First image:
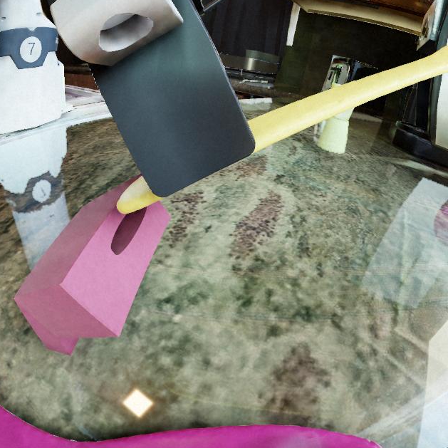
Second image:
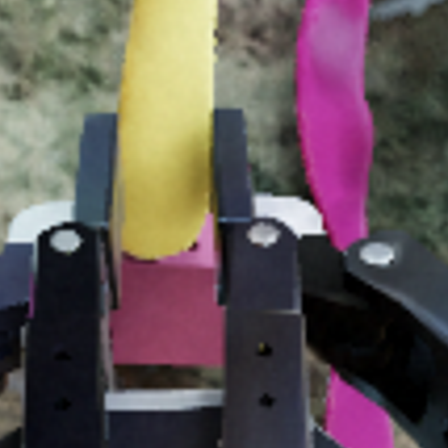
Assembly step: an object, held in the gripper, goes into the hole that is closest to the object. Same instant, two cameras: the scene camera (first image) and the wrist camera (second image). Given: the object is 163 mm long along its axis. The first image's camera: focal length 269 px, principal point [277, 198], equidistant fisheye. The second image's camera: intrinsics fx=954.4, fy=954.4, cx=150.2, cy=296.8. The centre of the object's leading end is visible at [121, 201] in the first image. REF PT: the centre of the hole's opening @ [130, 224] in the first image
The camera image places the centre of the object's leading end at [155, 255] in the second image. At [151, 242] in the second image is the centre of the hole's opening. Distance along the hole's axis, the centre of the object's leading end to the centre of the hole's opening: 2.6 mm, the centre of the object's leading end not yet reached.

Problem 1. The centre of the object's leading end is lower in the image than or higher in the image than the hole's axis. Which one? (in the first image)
higher
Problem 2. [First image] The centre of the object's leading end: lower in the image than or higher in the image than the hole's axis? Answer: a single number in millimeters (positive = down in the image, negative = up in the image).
-7.1
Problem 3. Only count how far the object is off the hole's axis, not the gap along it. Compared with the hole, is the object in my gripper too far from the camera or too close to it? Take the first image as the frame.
It's too close to the camera.
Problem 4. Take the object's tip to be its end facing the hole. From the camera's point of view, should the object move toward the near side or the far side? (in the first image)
Toward the far side.
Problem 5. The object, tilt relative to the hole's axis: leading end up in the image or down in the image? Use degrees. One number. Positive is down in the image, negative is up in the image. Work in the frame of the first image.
3
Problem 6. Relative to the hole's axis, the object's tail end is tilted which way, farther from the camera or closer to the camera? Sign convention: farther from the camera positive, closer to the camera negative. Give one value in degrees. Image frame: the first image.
7
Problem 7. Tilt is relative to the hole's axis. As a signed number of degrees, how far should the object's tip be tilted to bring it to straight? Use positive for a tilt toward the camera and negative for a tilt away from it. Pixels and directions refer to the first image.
-7°
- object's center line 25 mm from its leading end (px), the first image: [195, 161]
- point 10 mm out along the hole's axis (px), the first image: [154, 214]
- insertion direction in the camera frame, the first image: [-0.93, 0.33, 0.19]
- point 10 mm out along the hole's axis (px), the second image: [158, 210]
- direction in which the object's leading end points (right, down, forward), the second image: [-0.02, 0.71, 0.71]
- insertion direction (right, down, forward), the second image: [-0.15, 0.71, 0.69]
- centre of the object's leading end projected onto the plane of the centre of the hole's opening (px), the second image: [153, 264]
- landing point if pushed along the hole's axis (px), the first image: [115, 204]
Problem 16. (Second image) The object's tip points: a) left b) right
b
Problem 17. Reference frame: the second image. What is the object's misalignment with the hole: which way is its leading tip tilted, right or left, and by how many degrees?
Right, 7 degrees
